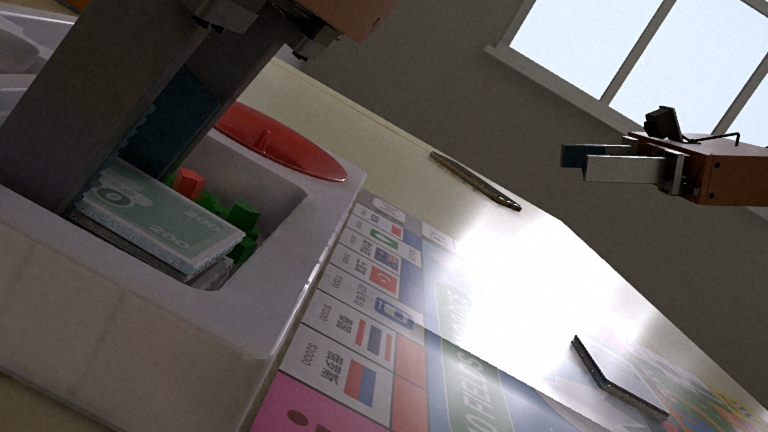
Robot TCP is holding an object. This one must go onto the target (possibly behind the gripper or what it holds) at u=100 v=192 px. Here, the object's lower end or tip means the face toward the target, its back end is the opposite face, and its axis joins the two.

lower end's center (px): (104, 188)
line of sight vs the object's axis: 67°
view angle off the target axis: 68°
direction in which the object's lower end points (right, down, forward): [-0.50, 0.84, 0.23]
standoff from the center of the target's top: 3 mm
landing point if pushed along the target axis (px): (100, 197)
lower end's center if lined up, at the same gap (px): (104, 184)
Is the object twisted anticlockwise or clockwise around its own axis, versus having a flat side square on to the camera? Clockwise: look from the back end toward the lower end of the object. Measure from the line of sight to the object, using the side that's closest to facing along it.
clockwise
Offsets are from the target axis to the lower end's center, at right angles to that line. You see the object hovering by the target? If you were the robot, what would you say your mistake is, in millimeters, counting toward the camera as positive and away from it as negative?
+3 mm
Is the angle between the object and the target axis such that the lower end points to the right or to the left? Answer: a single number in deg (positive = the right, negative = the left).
0
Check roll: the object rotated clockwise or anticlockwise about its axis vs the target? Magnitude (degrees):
1° clockwise
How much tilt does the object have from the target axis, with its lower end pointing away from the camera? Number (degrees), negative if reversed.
1
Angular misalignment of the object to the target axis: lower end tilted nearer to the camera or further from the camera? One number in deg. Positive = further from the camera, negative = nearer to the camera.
1
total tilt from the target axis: 1°
